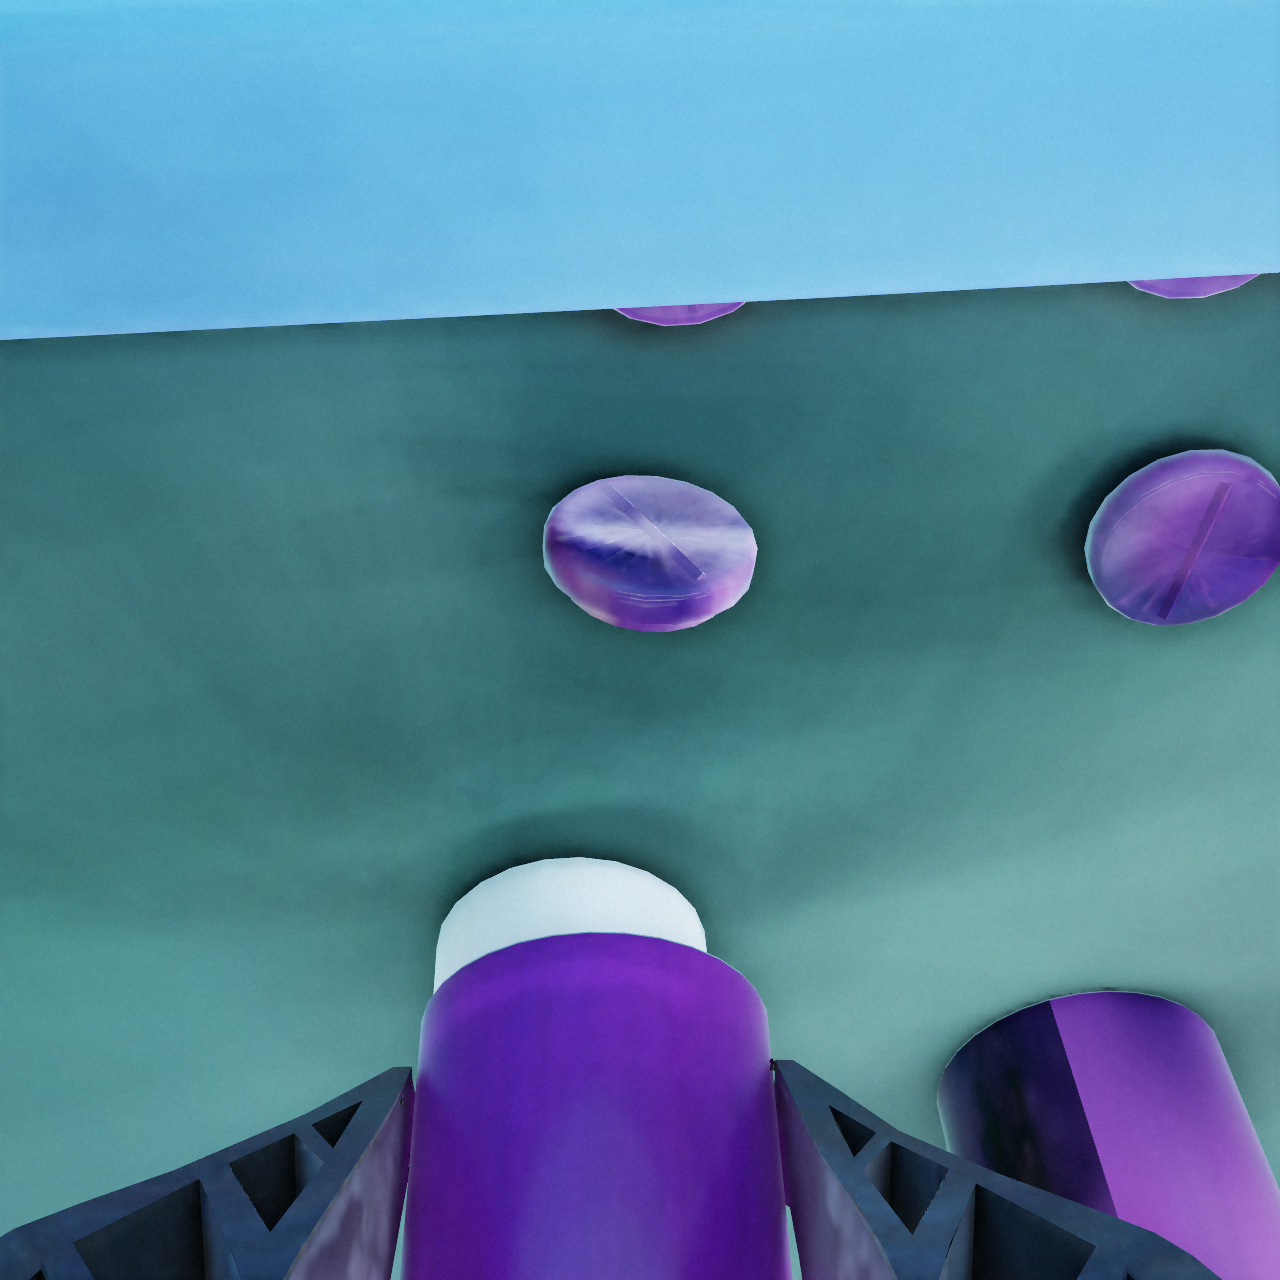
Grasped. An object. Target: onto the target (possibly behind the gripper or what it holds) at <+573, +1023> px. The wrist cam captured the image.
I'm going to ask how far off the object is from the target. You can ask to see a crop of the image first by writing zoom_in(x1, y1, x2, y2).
zoom_in(300, 640, 940, 1280)
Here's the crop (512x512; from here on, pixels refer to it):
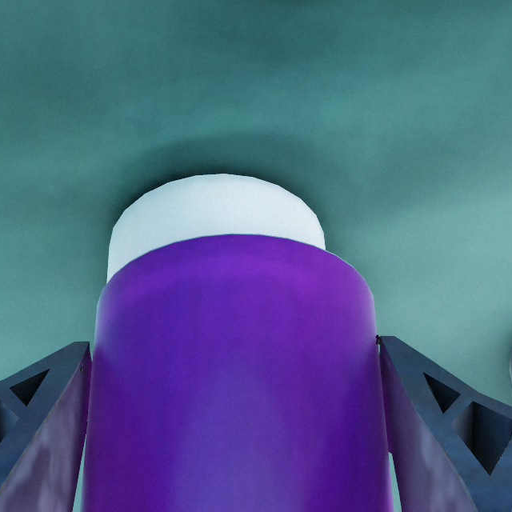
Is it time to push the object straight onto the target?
Not yet. Swing the object's back end 6° closer to the camera, pivoting on its leading end. Move the object 1.7 mm left and 3.0 mm farther from the camera. Then slide it straight on.
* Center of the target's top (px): (218, 307)
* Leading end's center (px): (236, 310)
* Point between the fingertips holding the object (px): (238, 420)
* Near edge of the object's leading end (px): (234, 231)
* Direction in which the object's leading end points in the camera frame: [-0.03, -0.71, 0.71]
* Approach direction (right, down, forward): [-0.05, -0.63, 0.77]
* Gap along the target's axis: 2.7 mm
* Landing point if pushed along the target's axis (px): (235, 288)
